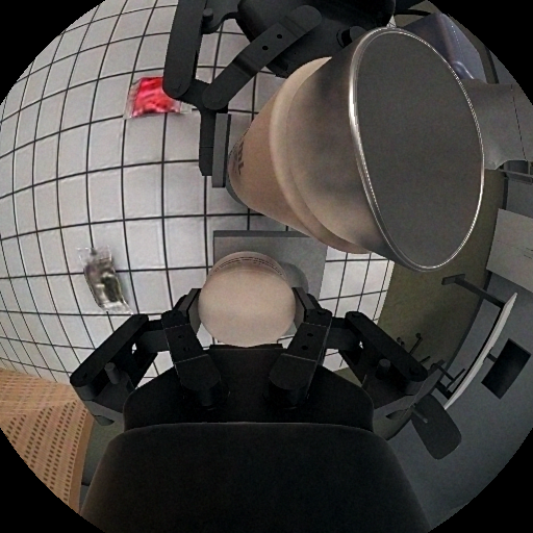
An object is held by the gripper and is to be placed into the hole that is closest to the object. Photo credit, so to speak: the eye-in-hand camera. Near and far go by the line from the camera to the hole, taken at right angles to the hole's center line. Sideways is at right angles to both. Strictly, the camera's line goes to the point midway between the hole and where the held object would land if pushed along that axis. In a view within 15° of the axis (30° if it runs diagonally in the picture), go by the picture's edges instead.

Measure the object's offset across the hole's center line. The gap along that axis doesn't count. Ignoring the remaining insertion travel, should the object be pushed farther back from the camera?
Yes.
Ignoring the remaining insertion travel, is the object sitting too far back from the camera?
No.
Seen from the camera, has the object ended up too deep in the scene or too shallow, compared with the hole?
Too shallow
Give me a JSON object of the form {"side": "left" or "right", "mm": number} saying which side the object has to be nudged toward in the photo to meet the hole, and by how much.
{"side": "right", "mm": 18.8}
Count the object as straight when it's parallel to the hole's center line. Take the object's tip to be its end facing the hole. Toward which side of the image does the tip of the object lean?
Right
